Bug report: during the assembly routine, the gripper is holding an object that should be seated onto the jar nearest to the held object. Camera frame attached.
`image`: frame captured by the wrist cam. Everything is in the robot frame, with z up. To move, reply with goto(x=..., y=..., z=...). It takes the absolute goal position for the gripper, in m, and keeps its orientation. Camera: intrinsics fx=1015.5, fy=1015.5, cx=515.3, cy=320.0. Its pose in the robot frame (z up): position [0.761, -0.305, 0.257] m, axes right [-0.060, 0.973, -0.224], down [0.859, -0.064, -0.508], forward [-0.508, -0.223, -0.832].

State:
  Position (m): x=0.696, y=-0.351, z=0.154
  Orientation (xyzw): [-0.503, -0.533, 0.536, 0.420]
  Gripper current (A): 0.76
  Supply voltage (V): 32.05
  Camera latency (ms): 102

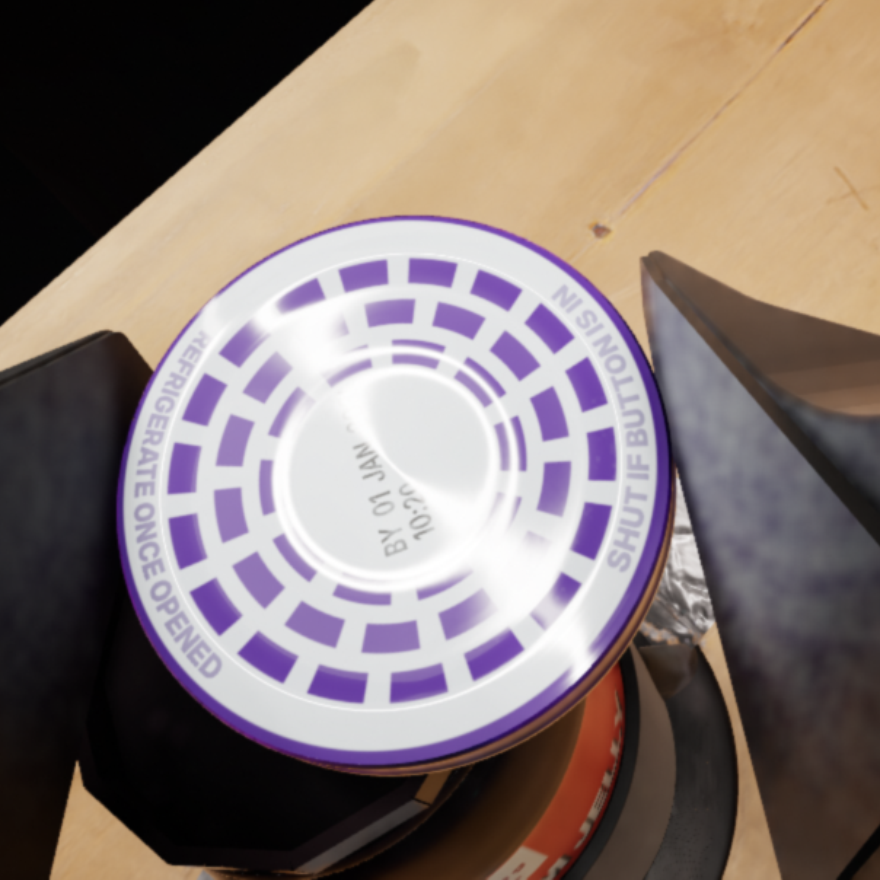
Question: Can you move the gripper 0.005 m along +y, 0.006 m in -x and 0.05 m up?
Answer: goto(x=0.690, y=-0.346, z=0.204)

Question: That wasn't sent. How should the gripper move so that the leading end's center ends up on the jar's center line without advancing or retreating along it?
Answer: goto(x=0.709, y=-0.371, z=0.154)
